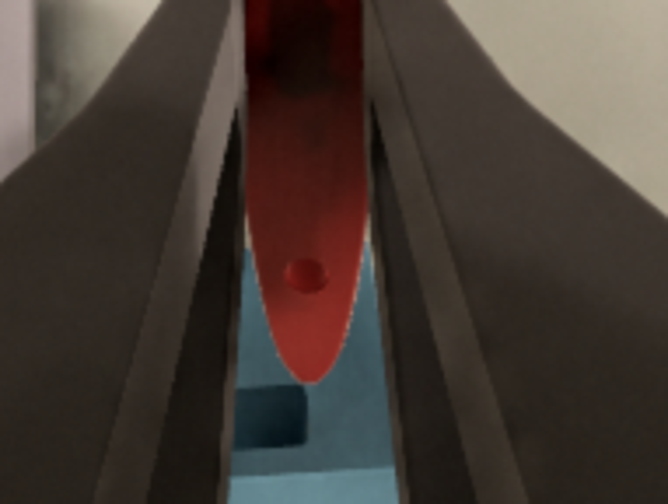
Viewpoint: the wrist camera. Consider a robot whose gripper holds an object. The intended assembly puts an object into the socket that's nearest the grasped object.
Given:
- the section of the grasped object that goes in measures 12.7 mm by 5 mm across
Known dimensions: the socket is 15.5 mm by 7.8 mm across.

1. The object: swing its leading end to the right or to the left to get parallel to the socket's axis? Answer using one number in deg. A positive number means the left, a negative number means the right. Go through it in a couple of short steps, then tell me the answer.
Leading end at (309,367)
30 mm back along its center line: (305,128)
If it were straight, that would be at (301,119)
The difference has a component of 3.2 px to the right
At about 10.39 px/mm, that's 3.2 / 10.39 = 0.3 mm
Its rear end leans asin(0.3 / 30) = 1° that way, so its leading end points to the left
Final answer: -1
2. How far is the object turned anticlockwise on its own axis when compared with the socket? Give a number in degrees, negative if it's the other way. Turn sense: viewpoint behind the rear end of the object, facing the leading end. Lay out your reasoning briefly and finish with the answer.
Across its leading end, its midline runs from (289,366) to (329,368)
Matched to the socket, that would run from (289,368) to (329,366)
So it's rolled about 7° clockwise
Final answer: -7
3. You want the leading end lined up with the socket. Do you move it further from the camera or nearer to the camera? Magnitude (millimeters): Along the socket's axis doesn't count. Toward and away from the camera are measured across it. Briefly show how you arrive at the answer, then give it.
Leading end at (309,367), socket at (234,418)
Gap along the axis ≈ 5.7 mm
Pushed straight in, it lands at (311,410)
Its miss has a component of 2.5 px further from the camera
Scale that way ≈ 7.99 px/mm
Offset = 2.5 / 7.99 = 0.3 mm
Final answer: nearer, 0.3 mm
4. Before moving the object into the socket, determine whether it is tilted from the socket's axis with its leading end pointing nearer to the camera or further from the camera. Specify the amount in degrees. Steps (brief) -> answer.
Leading end at (309,367)
30 mm back along its center line: (305,128)
If it were straight, that would be at (301,119)
The difference has a component of 9.0 px nearer to the camera
At about 6.39 px/mm, that's 9.0 / 6.39 = 1.4 mm
Its rear end leans asin(1.4 / 30) = 3° that way, so its leading end points further from the camera
Final answer: further, 3°
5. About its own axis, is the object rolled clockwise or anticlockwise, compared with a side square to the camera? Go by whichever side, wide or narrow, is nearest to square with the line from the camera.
clockwise
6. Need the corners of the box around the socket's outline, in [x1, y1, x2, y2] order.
[158, 383, 311, 455]
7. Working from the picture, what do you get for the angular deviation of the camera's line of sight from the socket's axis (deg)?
43°
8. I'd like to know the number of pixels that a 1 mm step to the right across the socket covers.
9.6
